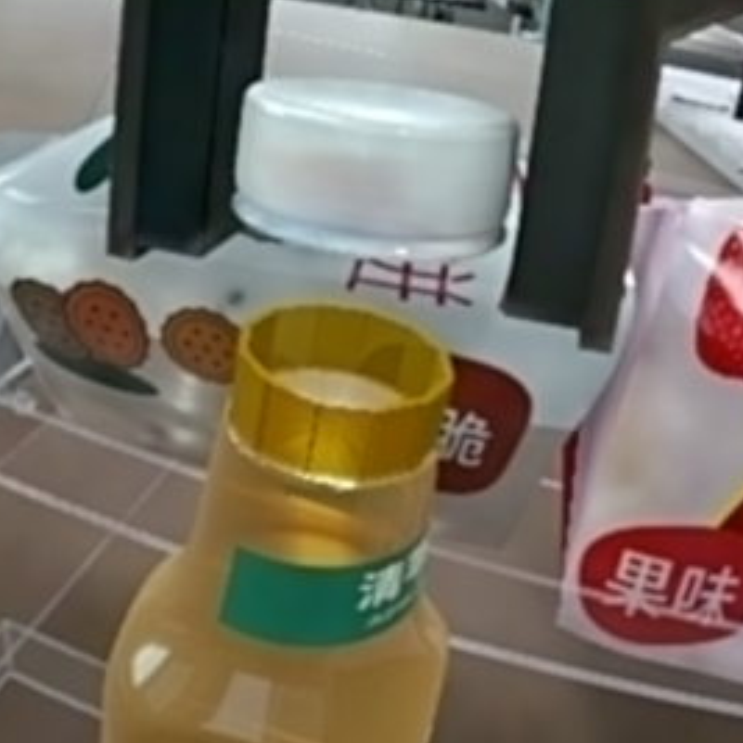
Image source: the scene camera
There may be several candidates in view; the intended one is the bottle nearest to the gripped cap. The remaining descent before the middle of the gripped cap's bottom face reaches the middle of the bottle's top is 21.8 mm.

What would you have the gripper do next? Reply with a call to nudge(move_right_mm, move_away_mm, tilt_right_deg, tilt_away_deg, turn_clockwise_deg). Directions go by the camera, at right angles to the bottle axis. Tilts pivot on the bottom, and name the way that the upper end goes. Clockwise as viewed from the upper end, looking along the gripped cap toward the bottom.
nudge(0.2, 0.5, 3, -5, 0)
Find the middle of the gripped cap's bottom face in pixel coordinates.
(370, 218)
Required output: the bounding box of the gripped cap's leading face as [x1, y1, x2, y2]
[233, 183, 505, 263]
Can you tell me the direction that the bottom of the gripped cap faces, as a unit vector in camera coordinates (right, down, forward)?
[-0.11, 0.97, 0.23]
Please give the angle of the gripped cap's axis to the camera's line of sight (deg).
75 degrees
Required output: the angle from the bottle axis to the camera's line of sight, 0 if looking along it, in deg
62 degrees
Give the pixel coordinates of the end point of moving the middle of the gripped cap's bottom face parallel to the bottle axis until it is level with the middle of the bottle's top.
(344, 352)
